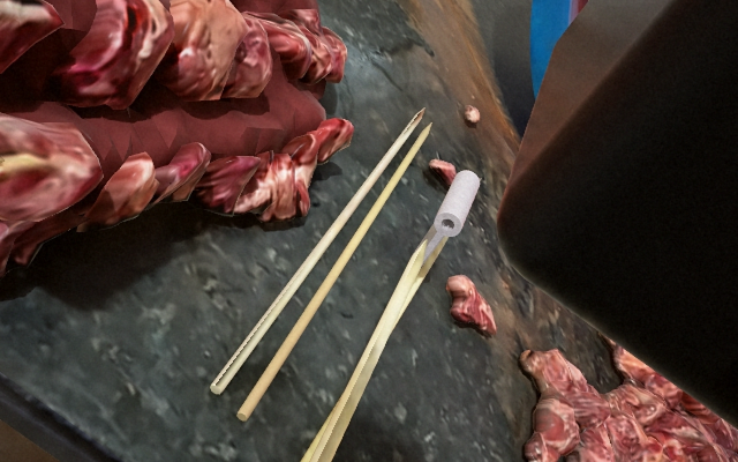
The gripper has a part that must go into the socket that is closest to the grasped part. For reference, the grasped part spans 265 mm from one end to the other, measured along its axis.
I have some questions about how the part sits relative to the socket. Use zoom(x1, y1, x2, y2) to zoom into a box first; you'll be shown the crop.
zoom(370, 180, 490, 300)
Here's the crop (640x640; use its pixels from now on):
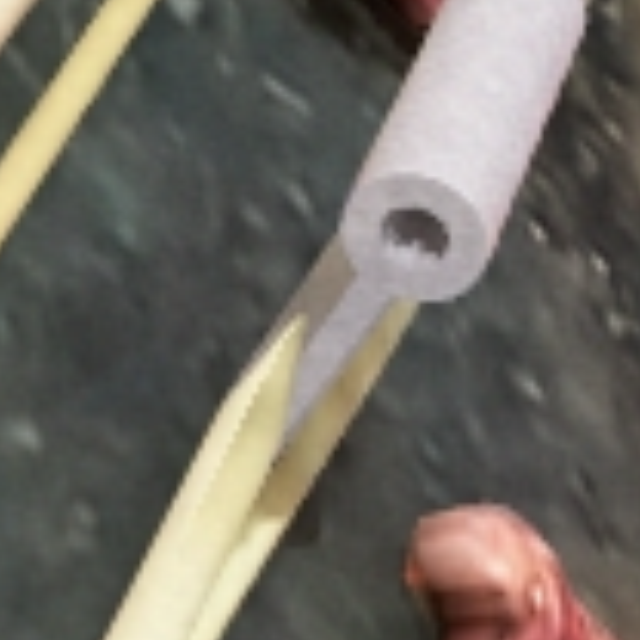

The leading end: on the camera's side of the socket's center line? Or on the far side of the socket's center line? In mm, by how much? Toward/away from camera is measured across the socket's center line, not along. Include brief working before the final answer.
Leading end at (301,317), socket at (413,238)
Gap along the axis ≈ 18.0 mm
Pushed straight in, it lands at (362,192)
Its miss has a component of 20.6 px towards the camera
Scale that way ≈ 10.84 px/mm
Offset = 20.6 / 10.84 = 1.9 mm
Answer: 1.9 mm to the camera's side

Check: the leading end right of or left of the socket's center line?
left

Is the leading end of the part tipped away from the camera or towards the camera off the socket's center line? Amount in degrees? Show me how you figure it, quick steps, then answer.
Leading end at (301,317)
30 mm back along its center line: (197,535)
If it were straight, that would be at (185,559)
The difference has a component of 26.2 px towards the camera
At about 11.63 px/mm, that's 26.2 / 11.63 = 2.3 mm
Its rear end leans asin(2.3 / 30) = 4° that way, so its leading end points away from the camera
Answer: 4° away
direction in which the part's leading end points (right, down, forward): [0.30, -0.47, 0.83]
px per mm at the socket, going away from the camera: 10.8
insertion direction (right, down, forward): [0.32, -0.52, 0.79]
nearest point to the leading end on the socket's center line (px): (356,366)
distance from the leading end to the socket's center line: 5.4 mm
